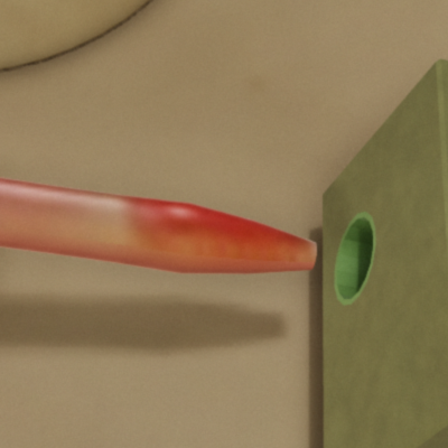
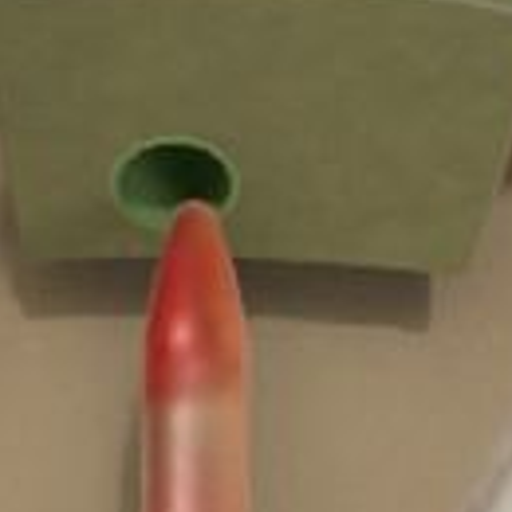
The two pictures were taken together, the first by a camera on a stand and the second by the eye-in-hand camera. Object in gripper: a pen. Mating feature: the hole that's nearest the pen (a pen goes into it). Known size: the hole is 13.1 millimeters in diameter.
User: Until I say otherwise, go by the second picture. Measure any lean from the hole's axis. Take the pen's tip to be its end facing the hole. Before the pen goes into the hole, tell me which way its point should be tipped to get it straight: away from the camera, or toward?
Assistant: Away
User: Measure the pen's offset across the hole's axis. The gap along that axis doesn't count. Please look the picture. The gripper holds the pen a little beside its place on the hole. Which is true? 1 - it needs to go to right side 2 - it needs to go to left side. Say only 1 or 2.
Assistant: 2
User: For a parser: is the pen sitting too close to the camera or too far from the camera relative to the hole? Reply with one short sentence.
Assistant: It is too close to the camera.
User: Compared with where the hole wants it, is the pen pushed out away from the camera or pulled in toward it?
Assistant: Pulled in
